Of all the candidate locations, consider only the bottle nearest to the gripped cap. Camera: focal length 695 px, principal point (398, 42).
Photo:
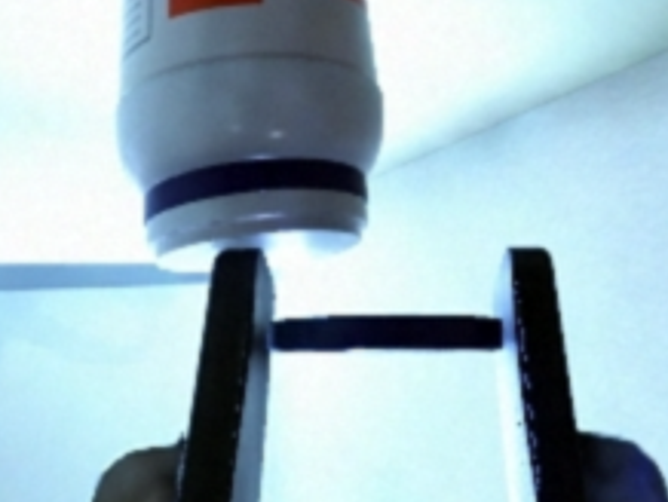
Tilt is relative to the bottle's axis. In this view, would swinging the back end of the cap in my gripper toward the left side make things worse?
Yes
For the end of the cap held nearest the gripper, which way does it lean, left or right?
left
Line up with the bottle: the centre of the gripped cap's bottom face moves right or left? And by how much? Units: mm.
left, 20.3 mm
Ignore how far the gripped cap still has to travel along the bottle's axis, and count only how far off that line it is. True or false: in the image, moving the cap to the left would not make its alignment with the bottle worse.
True
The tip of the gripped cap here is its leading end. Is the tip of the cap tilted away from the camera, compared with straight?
No
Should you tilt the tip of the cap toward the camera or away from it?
away
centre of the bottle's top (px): (261, 254)
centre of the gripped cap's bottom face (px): (388, 320)
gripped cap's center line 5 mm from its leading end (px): (388, 353)
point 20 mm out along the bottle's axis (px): (268, 381)
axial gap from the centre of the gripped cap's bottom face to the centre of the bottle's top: 13.6 mm
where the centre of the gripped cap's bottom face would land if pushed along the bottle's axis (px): (378, 238)
